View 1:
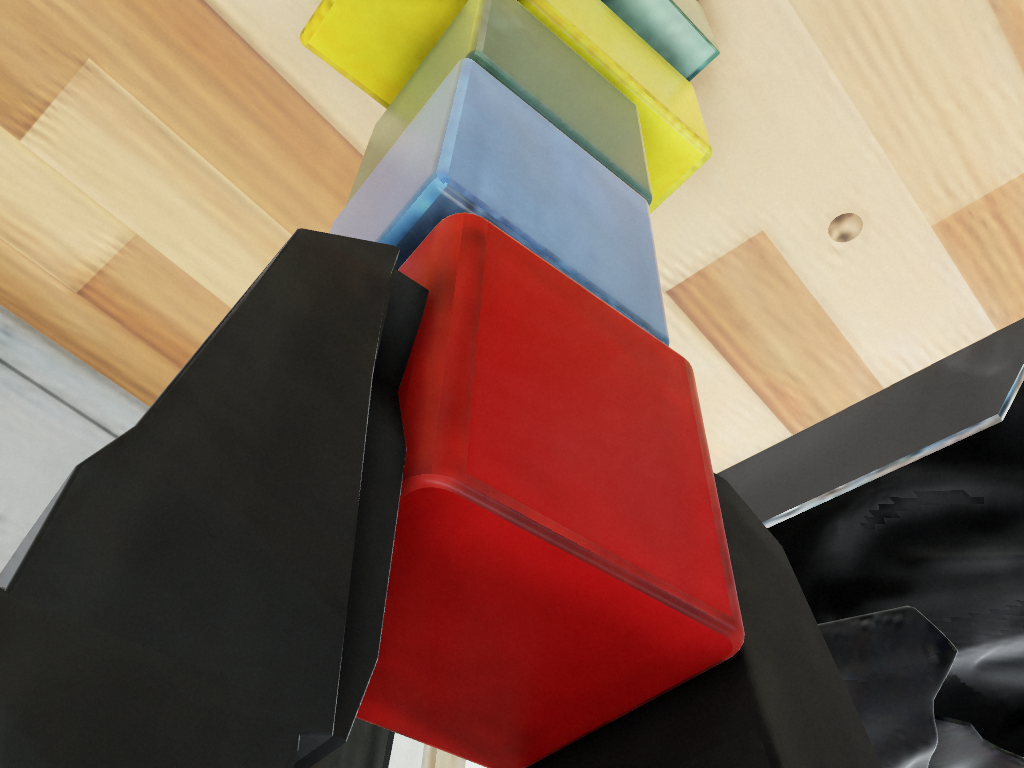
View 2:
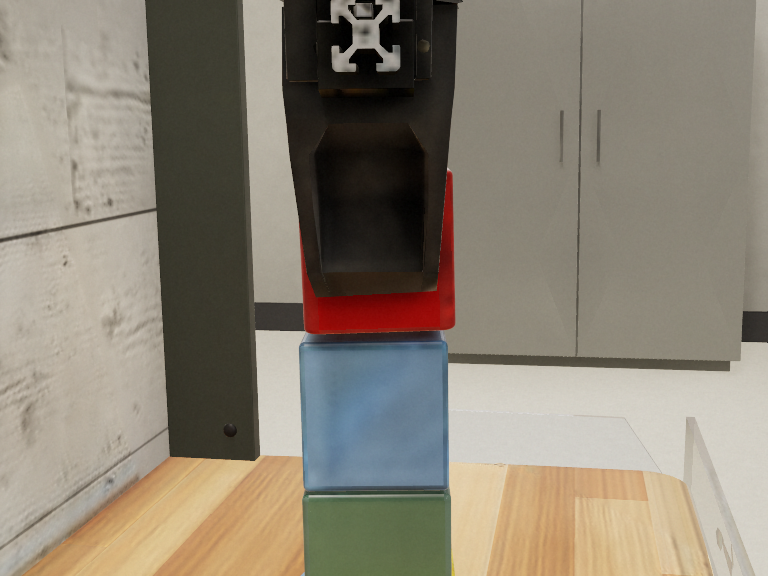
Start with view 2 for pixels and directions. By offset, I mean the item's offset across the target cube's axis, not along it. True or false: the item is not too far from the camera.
True
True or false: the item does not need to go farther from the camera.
False
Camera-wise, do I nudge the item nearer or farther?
farther
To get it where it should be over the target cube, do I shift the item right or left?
left
